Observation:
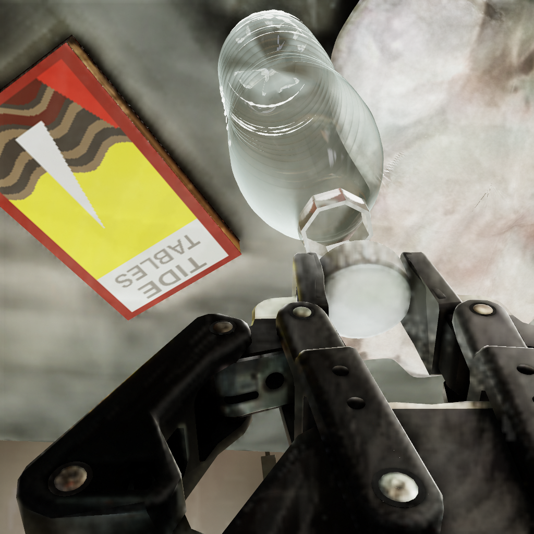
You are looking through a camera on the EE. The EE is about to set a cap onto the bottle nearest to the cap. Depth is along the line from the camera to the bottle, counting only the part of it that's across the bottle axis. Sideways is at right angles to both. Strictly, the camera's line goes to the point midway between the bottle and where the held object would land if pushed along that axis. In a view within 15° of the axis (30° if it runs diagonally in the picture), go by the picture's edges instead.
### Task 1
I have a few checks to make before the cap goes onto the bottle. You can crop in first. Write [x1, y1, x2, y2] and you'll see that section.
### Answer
[280, 160, 480, 360]
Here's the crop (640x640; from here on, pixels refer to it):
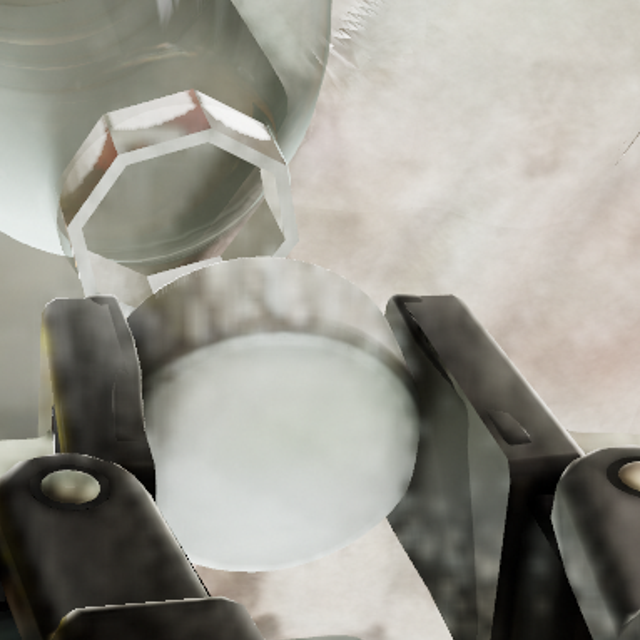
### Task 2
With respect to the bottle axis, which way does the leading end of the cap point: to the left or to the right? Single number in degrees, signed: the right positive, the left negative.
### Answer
3
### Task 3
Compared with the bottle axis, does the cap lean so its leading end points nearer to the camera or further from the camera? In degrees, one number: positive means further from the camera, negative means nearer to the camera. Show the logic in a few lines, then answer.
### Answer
If it were straight, the cap would be seen about 41° from end-on
It's seen about 36° from end-on
Its back end leans 41 - 36 = 5° nearer to the camera, so its leading end points further from the camera
Answer: 5
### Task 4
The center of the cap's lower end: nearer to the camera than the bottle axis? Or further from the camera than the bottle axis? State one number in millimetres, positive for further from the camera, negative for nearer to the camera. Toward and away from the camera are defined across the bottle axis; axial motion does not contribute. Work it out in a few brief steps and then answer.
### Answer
Leading end at (246, 385), bottle at (184, 234)
Gap along the axis ≈ 16.2 mm
Pushed straight on, it lands at (209, 290)
Its miss has a component of 61.7 px further from the camera
Scale that way ≈ 7.7 px/mm
Offset = 61.7 / 7.7 = 8.0 mm
Answer: 8.0
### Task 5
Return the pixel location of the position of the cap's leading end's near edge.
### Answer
(200, 265)
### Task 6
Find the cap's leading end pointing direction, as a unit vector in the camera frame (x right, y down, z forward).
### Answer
[-0.03, -0.55, 0.84]
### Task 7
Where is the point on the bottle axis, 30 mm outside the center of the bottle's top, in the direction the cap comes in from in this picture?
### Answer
(255, 417)
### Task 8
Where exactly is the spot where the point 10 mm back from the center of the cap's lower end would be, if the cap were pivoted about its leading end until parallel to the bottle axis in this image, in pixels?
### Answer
(272, 450)
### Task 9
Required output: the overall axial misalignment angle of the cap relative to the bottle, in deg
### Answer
6
